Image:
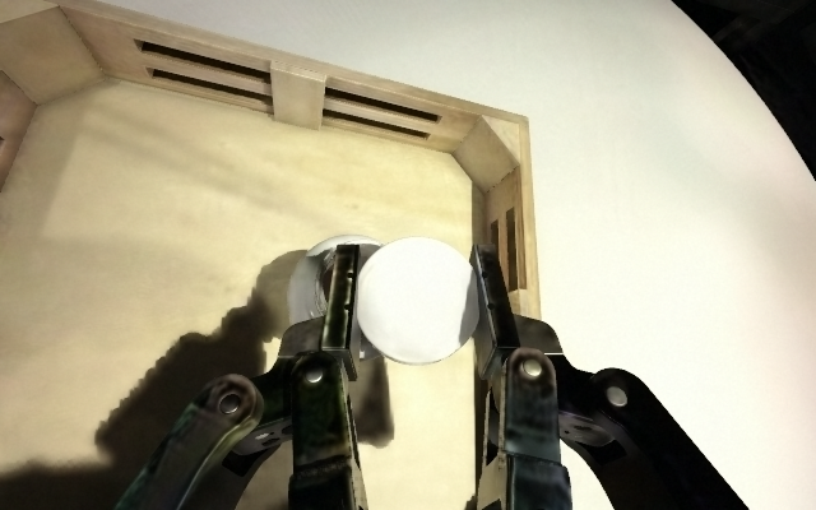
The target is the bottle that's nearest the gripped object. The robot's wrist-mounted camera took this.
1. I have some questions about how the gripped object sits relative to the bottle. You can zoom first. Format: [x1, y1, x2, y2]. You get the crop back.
[270, 140, 540, 410]
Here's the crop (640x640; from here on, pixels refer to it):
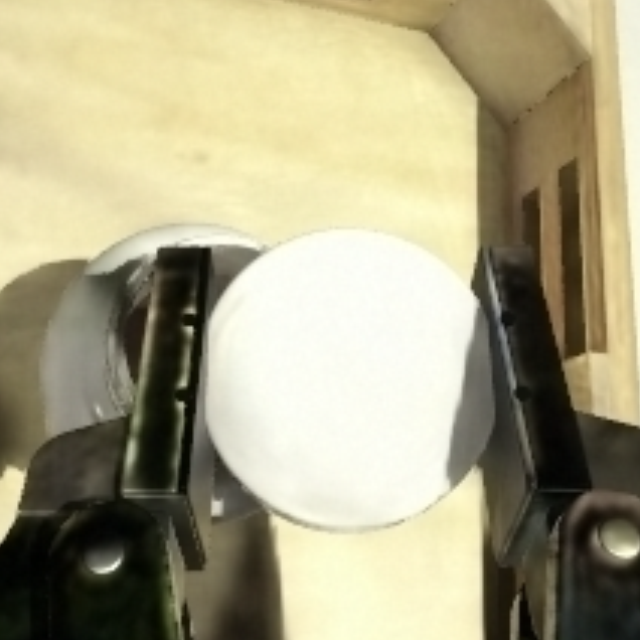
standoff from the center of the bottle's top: 14.2 mm
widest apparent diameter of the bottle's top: 225 px
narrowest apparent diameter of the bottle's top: 217 px
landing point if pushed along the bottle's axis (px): [317, 398]
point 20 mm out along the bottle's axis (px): [256, 311]
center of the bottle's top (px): [228, 340]
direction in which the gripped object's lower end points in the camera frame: [-0.02, 0.32, 0.95]
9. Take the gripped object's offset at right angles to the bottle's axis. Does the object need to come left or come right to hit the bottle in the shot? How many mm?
Left, 14.5 mm
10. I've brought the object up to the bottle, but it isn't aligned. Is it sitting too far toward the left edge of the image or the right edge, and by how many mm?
The right edge, 14.5 mm
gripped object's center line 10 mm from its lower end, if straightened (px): [369, 374]
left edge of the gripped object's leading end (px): [203, 386]
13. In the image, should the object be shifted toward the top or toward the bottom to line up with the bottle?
Toward the top
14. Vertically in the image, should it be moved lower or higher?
Higher
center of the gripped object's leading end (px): [345, 385]
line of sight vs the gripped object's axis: 11°
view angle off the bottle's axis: 15°
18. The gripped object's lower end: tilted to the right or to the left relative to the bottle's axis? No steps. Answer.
right
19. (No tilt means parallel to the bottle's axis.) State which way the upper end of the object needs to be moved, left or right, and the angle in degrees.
Right, 16 degrees
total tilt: 16°
